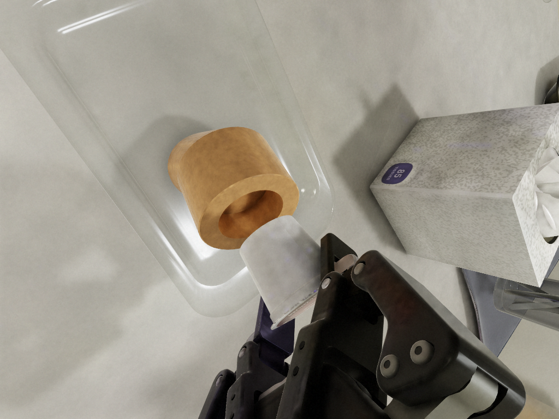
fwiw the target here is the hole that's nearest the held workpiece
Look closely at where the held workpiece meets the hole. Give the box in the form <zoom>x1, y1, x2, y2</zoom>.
<zoom>160, 170, 360, 370</zoom>
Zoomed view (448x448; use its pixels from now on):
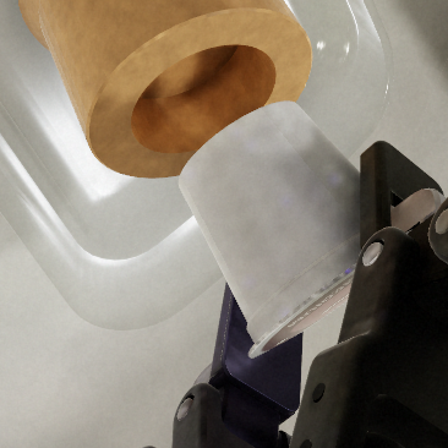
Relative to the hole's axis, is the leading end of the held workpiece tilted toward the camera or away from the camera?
Toward
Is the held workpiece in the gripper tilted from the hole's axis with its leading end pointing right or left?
Left
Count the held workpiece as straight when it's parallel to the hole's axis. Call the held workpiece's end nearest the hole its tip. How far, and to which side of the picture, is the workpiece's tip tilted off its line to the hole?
6° to the left
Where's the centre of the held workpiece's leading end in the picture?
(239, 146)
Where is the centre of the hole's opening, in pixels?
(205, 102)
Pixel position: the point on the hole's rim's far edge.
(225, 138)
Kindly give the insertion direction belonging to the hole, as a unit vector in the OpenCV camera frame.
[-0.43, -0.71, 0.55]
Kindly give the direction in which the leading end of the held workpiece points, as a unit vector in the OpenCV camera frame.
[-0.55, -0.76, 0.35]
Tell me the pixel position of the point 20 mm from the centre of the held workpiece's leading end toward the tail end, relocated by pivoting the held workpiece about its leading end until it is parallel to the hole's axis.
(274, 210)
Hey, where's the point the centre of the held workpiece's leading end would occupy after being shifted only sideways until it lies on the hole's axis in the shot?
(232, 151)
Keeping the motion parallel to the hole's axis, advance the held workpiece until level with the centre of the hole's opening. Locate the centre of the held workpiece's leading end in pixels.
(212, 97)
